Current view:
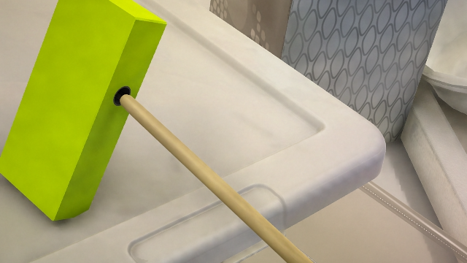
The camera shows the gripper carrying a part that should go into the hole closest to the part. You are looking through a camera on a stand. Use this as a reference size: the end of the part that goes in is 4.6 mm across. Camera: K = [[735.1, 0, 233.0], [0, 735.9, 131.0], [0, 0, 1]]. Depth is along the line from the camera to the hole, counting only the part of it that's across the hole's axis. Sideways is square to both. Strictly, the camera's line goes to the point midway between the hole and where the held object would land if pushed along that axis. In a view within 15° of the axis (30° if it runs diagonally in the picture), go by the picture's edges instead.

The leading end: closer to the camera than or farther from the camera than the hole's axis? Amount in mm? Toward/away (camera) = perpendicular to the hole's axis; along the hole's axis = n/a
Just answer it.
closer, 2 mm
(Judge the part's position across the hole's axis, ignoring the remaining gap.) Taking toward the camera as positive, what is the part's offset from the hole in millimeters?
2 mm
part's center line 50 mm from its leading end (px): (232, 199)
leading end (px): (123, 98)
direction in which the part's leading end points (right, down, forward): [-0.68, -0.59, 0.44]
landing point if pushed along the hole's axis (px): (117, 94)
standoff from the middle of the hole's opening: 3 mm
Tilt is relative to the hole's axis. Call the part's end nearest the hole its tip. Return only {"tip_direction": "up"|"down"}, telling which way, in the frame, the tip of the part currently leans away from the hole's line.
{"tip_direction": "up"}
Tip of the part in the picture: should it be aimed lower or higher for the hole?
lower
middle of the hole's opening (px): (122, 96)
